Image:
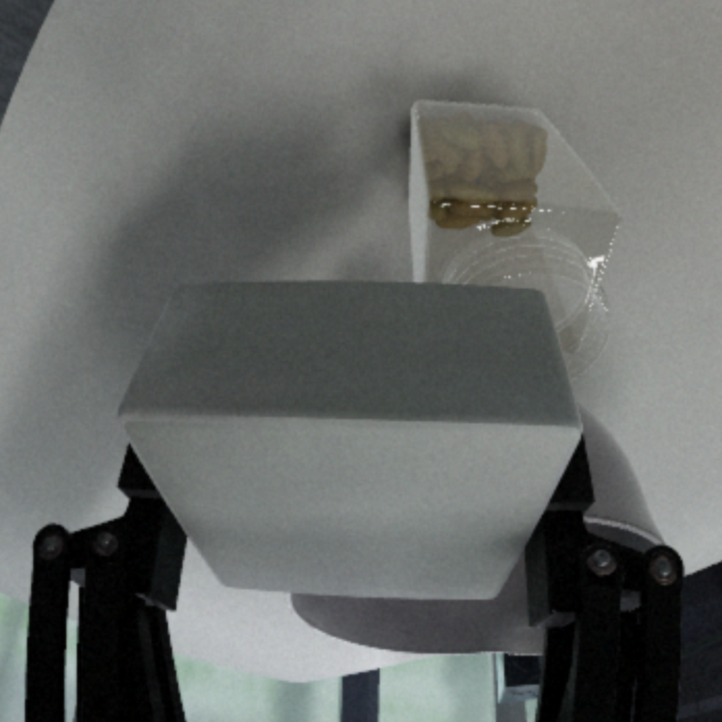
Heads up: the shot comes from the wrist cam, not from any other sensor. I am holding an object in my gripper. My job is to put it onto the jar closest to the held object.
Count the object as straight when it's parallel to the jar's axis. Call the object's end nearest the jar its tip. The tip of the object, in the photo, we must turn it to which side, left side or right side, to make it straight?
left
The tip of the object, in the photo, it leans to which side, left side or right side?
right
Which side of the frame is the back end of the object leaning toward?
Left
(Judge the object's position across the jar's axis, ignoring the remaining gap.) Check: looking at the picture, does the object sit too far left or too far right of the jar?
Too far left
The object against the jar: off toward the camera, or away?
toward the camera
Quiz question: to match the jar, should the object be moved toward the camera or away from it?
Away from it
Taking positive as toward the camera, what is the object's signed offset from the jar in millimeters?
+28 mm
